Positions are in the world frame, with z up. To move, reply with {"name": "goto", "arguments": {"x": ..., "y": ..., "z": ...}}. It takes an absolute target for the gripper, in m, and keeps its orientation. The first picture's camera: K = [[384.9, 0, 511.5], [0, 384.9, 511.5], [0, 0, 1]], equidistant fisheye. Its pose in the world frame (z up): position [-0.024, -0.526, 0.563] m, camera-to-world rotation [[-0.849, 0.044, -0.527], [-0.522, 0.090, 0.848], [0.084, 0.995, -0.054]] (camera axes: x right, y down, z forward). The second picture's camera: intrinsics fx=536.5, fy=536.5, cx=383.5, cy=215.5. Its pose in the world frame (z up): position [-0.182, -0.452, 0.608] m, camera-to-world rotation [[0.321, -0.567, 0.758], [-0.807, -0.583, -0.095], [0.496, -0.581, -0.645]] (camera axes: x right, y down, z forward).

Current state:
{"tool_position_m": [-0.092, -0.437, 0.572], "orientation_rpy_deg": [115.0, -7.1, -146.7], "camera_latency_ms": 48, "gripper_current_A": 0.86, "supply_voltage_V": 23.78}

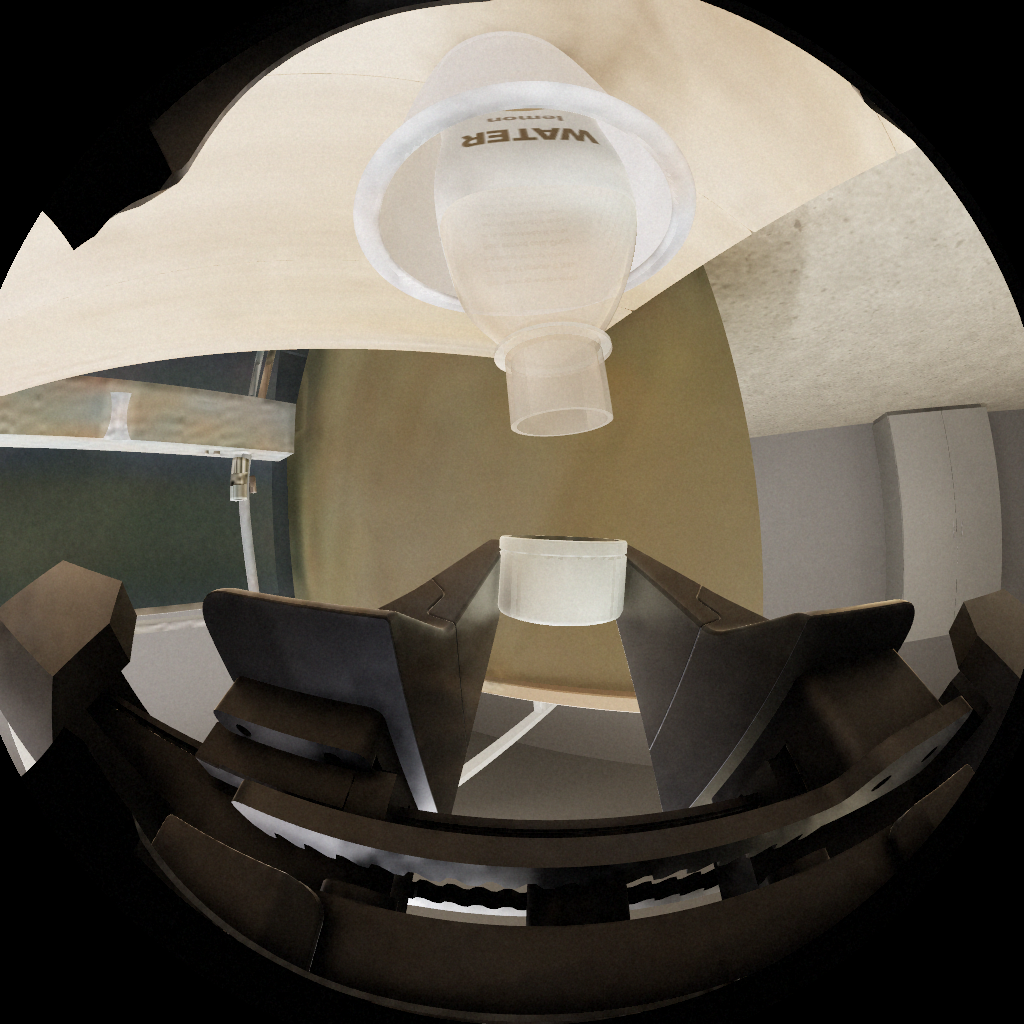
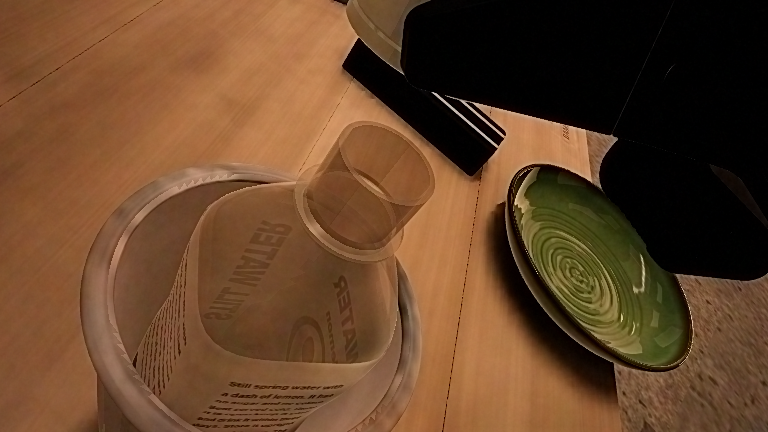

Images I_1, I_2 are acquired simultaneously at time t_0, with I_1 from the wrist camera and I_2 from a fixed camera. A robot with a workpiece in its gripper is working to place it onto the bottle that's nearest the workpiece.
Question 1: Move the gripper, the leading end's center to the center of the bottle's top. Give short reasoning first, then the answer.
Now at [-0.092, -0.437, 0.572]
Move by [0.003, -0.008, -0.027]
x: -0.092 + 0.003 = -0.089
y: -0.437 - 0.008 = -0.445
z: 0.572 - 0.027 = 0.545
Answer: {"name": "goto", "arguments": {"x": -0.089, "y": -0.445, "z": 0.545}}
